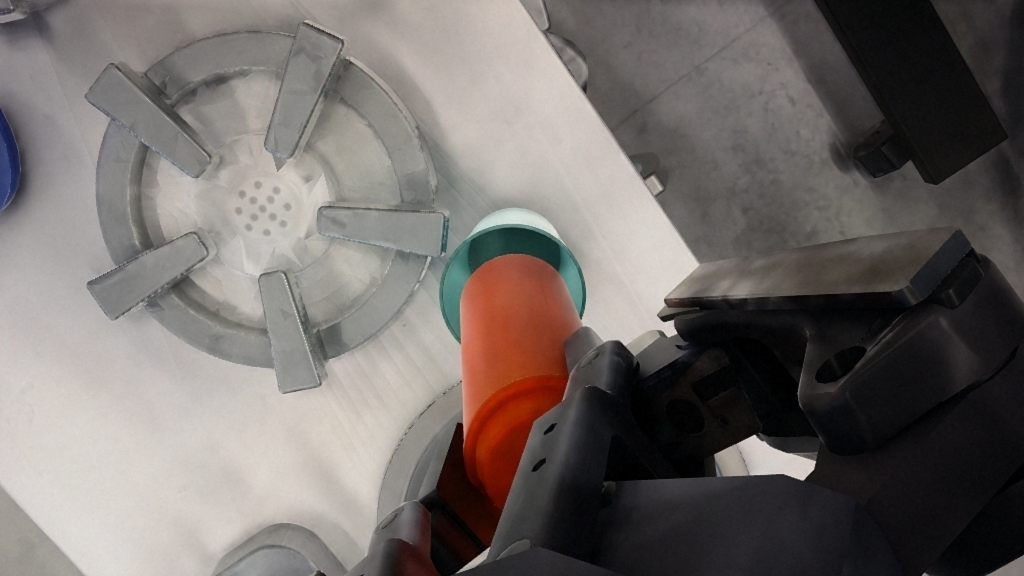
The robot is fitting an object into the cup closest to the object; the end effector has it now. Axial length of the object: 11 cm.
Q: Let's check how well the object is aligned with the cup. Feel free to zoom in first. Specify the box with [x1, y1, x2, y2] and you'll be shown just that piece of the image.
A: [330, 210, 600, 480]
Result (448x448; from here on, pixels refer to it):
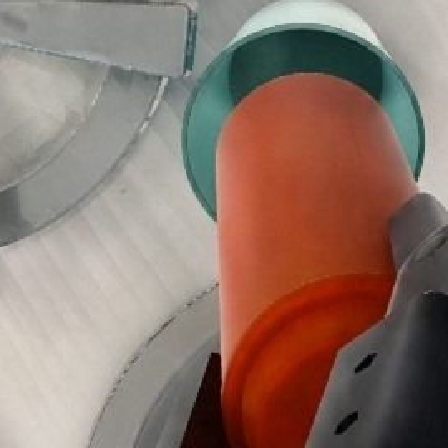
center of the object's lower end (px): (306, 157)
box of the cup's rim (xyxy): [187, 29, 418, 253]
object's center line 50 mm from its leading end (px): (333, 280)
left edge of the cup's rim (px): (186, 143)
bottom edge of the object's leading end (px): (305, 239)
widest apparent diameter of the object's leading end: 182 px
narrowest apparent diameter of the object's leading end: 168 px
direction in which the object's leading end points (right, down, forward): [-0.08, -0.35, 0.93]
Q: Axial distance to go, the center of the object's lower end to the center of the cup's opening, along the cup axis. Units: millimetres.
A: Unclear when looking along the axis: probably 0 to 15 mm. A side view would help.
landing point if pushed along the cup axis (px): (307, 142)
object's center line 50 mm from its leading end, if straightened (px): (303, 242)
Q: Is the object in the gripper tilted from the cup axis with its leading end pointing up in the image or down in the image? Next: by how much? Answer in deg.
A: up, 6.9°
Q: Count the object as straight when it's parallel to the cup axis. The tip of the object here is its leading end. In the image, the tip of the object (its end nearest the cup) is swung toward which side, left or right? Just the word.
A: left
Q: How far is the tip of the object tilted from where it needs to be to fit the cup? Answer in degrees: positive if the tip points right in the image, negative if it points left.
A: -5.1°
